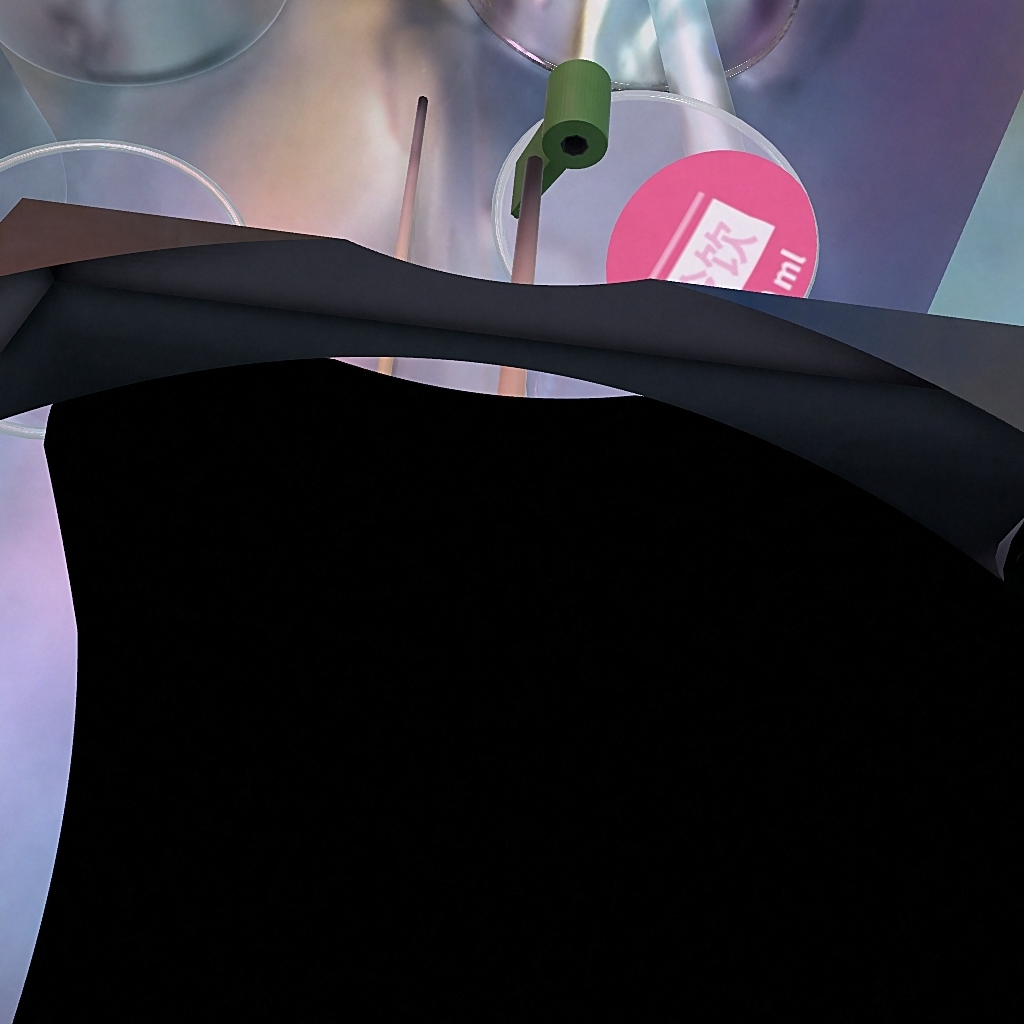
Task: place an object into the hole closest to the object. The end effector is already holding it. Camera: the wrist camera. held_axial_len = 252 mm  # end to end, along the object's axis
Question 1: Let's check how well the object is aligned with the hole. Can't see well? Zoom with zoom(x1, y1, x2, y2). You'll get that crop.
zoom(460, 110, 610, 260)
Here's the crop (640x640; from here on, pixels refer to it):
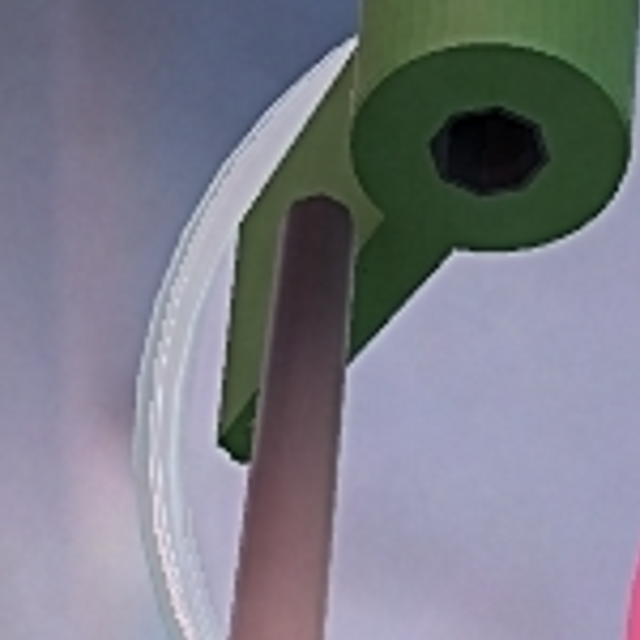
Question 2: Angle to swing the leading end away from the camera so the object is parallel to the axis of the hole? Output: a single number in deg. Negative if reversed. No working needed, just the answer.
-19
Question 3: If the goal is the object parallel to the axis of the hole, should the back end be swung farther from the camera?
Yes
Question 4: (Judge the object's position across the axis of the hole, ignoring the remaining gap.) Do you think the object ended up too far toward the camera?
No
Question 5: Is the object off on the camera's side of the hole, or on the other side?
the other side
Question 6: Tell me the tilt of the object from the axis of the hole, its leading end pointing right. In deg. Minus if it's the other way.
0
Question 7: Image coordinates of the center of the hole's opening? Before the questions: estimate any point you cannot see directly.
[489, 152]
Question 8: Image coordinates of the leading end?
[318, 230]
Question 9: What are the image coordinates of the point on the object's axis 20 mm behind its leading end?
[299, 416]
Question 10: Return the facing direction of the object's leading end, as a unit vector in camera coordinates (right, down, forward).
[0.07, -0.80, 0.60]
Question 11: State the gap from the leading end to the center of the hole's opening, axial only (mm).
4.3
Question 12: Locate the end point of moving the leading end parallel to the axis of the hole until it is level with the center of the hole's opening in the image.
[323, 173]
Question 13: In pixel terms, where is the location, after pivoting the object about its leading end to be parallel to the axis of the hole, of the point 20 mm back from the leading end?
[291, 503]
